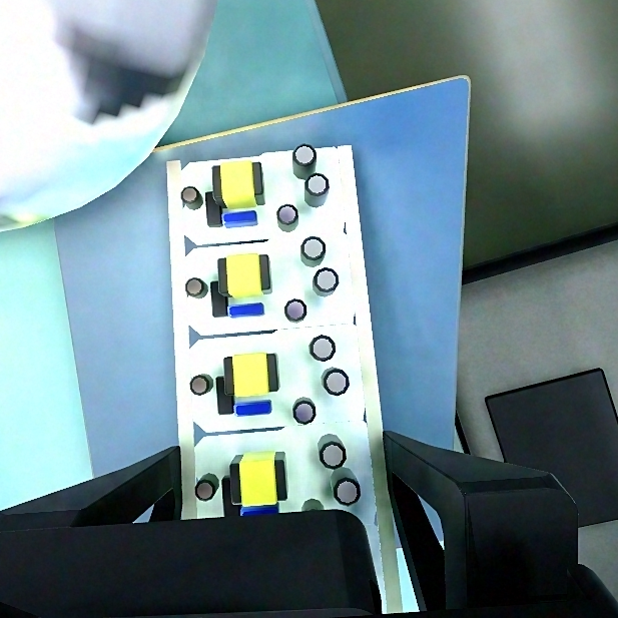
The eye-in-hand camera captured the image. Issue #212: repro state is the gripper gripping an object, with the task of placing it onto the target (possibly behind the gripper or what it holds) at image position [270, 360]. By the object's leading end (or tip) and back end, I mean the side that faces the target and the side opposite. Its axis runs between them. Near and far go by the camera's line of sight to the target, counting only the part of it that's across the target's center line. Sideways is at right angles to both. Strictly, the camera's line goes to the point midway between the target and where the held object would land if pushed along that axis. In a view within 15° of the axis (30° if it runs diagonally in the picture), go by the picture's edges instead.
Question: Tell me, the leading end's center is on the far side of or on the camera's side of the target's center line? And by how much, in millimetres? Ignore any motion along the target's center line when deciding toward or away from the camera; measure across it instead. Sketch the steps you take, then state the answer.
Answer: Leading end at [280, 434], target at [270, 360]
Gap along the axis ≈ 35.8 mm
Pushed straight on, it lands at [295, 390]
Its miss has a component of 17.3 px away from the camera
Scale that way ≈ 2.53 px/mm
Offset = 17.3 / 2.53 = 6.8 mm
Answer: far side, 6.8 mm
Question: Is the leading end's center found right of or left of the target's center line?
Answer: right
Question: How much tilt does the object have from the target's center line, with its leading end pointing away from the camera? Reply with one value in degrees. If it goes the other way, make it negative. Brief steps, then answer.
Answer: If it were straight, the object would be seen about 27° from end-on
It's seen about 8° from end-on
Its back end leans 27 - 8 = 19° towards the camera, so its leading end points away from the camera
Answer: 19
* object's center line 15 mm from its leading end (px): [279, 441]
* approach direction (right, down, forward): [0.16, -0.11, 0.98]
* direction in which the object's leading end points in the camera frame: [0.03, 0.20, 0.98]
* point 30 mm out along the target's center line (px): [255, 391]
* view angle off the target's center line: 21°
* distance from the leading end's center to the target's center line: 14.5 mm
